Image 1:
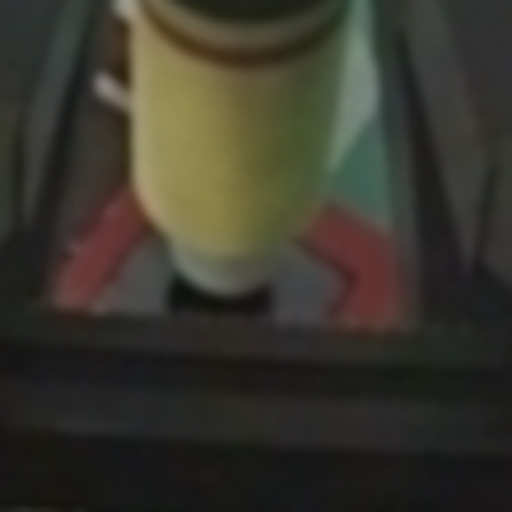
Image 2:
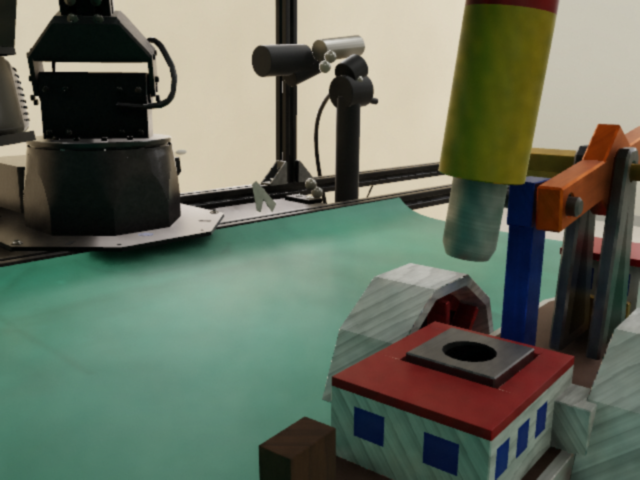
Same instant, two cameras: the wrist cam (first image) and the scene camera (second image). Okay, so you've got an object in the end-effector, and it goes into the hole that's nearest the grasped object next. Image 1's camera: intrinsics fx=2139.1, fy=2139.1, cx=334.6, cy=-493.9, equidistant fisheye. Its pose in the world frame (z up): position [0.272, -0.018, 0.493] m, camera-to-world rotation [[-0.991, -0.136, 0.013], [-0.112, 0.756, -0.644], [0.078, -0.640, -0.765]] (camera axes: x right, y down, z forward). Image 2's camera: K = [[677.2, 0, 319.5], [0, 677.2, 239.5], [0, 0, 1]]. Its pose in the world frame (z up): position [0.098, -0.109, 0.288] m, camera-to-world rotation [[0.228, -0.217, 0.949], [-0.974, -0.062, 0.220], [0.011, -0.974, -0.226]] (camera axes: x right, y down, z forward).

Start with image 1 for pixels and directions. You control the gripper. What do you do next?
Swing the object's back end 6° toward the viewer, pivoting on its lower end. Shift the object 0.2 cm away from the viewer. Then slide it straight in.
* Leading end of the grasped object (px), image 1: (229, 251)
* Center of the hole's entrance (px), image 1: (220, 304)
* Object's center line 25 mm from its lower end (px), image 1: (234, 154)
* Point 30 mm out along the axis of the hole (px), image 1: (228, 226)
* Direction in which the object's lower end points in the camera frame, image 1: [-0.06, 0.72, 0.69]
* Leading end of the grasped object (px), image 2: (467, 255)
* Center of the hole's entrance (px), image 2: (469, 351)
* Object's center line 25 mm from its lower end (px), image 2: (483, 161)
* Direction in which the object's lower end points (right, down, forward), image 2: [-0.12, 0.97, 0.22]
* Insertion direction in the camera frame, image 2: [-0.01, 0.97, 0.23]
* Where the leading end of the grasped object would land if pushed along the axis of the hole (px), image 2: (461, 351)
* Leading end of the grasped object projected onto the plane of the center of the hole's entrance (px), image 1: (222, 319)

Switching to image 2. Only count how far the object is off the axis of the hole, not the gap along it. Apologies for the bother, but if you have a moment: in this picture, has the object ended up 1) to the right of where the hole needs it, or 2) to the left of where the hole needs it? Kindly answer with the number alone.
2

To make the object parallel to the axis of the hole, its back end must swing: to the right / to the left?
Left

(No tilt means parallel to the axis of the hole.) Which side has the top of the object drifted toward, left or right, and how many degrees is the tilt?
Right, 6°

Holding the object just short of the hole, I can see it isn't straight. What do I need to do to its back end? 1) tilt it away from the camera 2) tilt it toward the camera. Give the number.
2
